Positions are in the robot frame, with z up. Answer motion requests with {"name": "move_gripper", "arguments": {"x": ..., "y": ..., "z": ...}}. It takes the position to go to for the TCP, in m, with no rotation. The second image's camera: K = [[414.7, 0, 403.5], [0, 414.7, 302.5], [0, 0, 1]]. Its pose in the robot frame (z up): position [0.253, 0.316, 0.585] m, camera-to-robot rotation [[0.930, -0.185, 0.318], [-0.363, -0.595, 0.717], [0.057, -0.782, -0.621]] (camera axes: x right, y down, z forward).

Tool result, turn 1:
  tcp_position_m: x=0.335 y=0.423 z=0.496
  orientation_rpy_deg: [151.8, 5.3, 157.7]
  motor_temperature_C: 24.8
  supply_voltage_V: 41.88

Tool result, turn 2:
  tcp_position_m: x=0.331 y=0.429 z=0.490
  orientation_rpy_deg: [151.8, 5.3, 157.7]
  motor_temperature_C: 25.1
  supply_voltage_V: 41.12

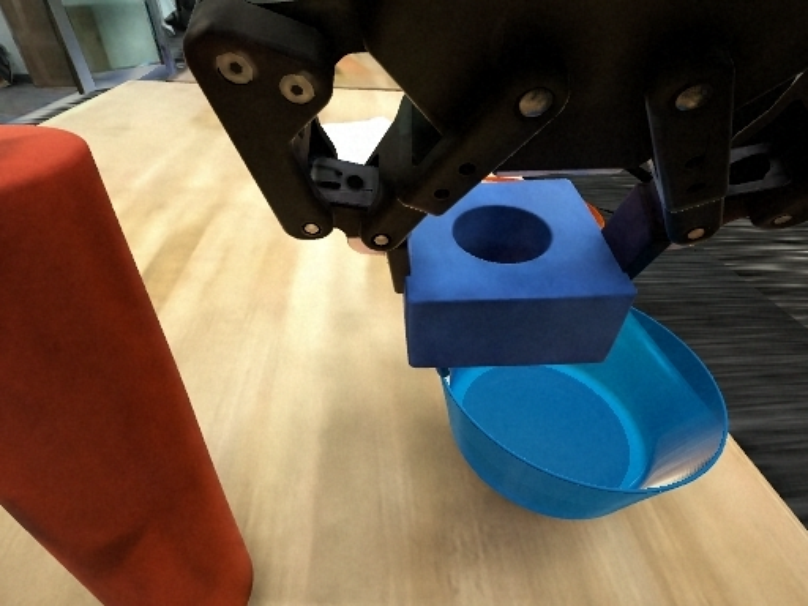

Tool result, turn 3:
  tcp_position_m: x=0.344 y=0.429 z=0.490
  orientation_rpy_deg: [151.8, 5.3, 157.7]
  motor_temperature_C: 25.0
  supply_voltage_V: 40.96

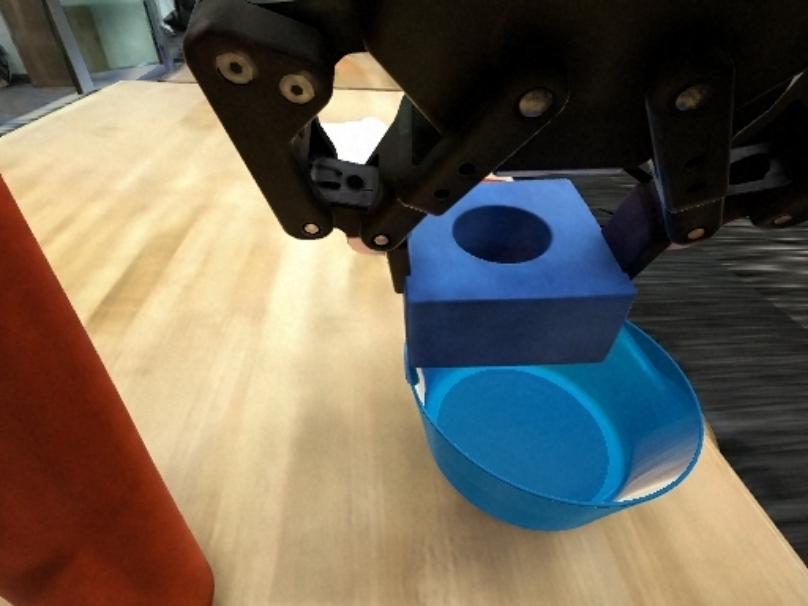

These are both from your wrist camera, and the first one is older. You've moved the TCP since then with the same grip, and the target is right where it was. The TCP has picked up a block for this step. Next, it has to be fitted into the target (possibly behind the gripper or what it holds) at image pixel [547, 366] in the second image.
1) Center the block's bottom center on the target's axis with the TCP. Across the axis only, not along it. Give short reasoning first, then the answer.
Now at x=0.344 y=0.429 z=0.490
Move by x=0.013 y=-0.032 z=0.000
x: 0.344 + 0.013 = 0.357
y: 0.429 - 0.032 = 0.397
z: 0.490 + 0.000 = 0.490
Answer: {"name": "move_gripper", "arguments": {"x": 0.357, "y": 0.397, "z": 0.490}}

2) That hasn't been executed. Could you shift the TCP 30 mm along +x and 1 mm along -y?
{"name": "move_gripper", "arguments": {"x": 0.374, "y": 0.428, "z": 0.490}}
